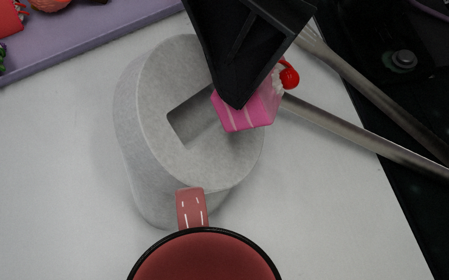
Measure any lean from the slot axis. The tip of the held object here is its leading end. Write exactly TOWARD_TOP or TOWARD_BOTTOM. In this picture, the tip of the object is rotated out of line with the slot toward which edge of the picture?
TOWARD_TOP

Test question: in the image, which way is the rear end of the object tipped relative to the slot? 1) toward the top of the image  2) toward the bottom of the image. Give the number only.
2

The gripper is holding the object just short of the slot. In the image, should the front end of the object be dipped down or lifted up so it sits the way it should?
down

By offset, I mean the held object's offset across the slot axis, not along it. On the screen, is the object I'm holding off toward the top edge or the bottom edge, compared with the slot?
top

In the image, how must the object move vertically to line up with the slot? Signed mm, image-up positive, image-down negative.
-7 mm

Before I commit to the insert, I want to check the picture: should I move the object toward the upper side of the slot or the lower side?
Move it toward the lower side in the picture.

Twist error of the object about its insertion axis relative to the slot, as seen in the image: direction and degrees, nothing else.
counterclockwise 10°

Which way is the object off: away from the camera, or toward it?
toward

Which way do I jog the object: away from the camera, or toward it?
away

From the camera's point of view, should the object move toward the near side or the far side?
Toward the far side.

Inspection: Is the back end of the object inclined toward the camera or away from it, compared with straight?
The back end is inclined 21° away from the camera.

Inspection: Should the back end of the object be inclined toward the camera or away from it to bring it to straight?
The back end should be inclined 21° toward the camera.
